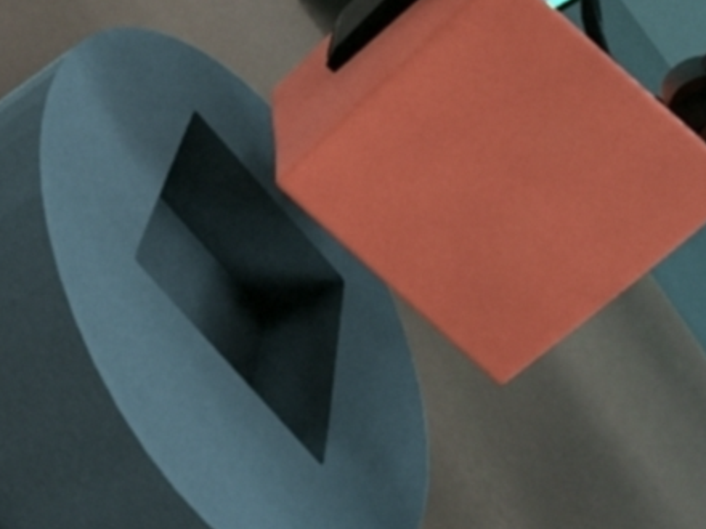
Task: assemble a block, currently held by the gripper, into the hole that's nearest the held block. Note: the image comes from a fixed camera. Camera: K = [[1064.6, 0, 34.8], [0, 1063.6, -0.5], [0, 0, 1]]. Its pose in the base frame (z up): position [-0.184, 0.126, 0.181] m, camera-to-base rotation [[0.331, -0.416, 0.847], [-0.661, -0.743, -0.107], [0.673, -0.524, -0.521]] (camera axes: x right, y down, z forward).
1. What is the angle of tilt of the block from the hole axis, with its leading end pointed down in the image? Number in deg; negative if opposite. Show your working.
Leading end at [372, 221]
50 mm back along its center line: [545, 67]
If it were straight, that would be at [580, 117]
The difference has a component of 61.6 px up in the image
At about 5.09 px/mm, that's 61.6 / 5.09 = 12.1 mm
Its tail end leans asin(12.1 / 50) = 14° that way, so its leading end points down in the image
Answer: 14

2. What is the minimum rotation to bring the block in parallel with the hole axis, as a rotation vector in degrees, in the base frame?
[8, -15, 0]

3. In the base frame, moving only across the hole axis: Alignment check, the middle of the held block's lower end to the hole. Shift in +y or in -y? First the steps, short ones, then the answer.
Move down in the image ≈ -1.7 mm, along [-0.47, -0.88, 0.00]
Move away from the camera ≈ -9.6 mm, along [0.88, -0.47, 0.00]
y: -1.7 × -0.88 + -9.6 × -0.47 = 6.0 mm
Answer: +y

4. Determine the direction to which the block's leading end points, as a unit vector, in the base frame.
[-0.25, -0.14, -0.96]

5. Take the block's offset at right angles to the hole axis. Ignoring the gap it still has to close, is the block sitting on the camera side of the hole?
No

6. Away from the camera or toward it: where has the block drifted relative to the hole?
Away from it

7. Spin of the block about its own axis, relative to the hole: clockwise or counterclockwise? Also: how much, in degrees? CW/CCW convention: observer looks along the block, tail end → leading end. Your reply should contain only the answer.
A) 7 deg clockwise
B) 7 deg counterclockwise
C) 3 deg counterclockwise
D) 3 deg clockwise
D

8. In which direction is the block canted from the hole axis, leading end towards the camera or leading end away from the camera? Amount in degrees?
9 deg towards

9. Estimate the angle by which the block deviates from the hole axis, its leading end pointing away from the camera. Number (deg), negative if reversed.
-9

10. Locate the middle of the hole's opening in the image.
[252, 271]

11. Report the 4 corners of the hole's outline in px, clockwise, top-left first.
[194, 108], [347, 282], [323, 467], [133, 258]

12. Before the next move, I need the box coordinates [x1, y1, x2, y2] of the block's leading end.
[269, 89, 501, 387]

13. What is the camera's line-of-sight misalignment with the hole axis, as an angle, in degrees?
61

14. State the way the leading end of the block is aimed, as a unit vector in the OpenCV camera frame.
[-0.64, 0.71, 0.30]

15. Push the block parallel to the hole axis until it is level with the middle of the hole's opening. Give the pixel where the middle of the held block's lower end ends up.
[274, 269]
